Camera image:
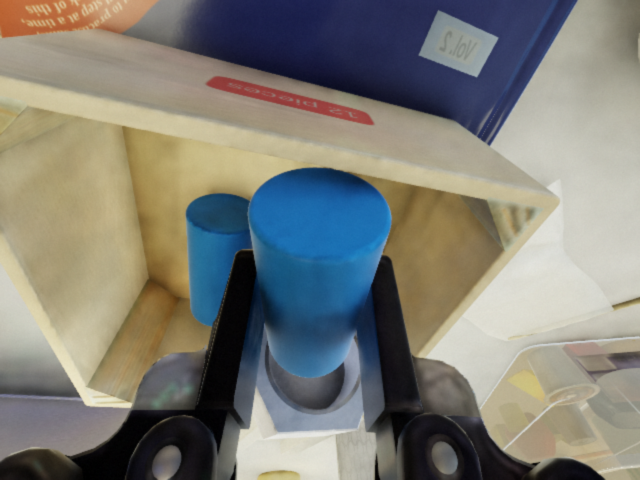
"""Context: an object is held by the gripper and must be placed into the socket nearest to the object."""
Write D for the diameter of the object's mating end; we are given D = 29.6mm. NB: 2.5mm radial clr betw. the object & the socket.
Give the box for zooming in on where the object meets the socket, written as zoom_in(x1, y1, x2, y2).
zoom_in(170, 130, 520, 480)
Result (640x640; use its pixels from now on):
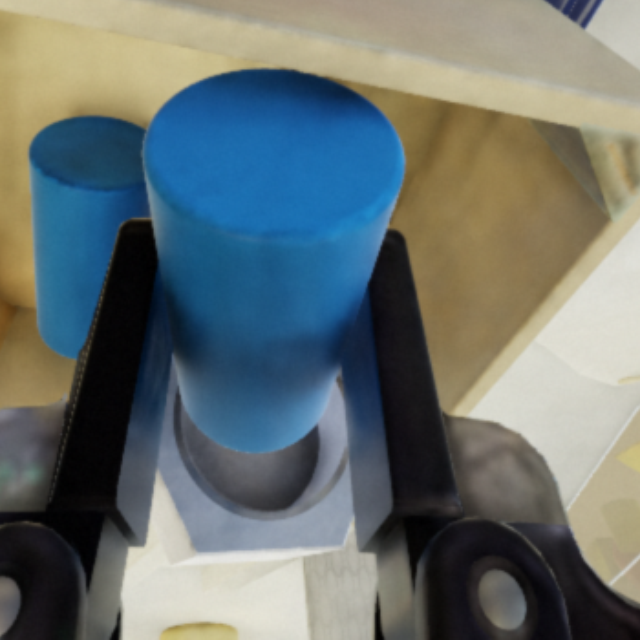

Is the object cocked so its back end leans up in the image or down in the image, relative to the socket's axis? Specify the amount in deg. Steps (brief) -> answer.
Leading end at (255, 375)
50 mm back along its center line: (270, 198)
If it were straight, that would be at (348, 243)
The difference has a component of 40.1 px up in the image
At about 6.68 px/mm, that's 40.1 / 6.68 = 6.0 mm
Its back end leans asin(6.0 / 50) = 7° that way, so its leading end points down in the image
Answer: Up, 7°

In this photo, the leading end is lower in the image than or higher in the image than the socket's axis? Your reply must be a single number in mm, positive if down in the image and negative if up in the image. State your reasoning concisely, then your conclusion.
Leading end at (255, 375), socket at (266, 413)
Gap along the axis ≈ 7.8 mm
Pushed straight in, it lands at (247, 387)
Its miss has a component of 24.5 px up in the image
Scale that way ≈ 5.03 px/mm
Offset = 24.5 / 5.03 = 4.9 mm
Answer: -4.9

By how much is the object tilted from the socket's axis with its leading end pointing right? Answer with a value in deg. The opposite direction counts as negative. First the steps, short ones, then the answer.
Leading end at (255, 375)
50 mm back along its center line: (270, 198)
If it were straight, that would be at (348, 243)
The difference has a component of 73.9 px left
At about 7.8 px/mm, that's 73.9 / 7.8 = 9.5 mm
Its back end leans asin(9.5 / 50) = 11° that way, so its leading end points right
Answer: 11

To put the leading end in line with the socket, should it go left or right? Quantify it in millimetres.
Right, 4.1 mm

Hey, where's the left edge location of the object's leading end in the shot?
(179, 375)
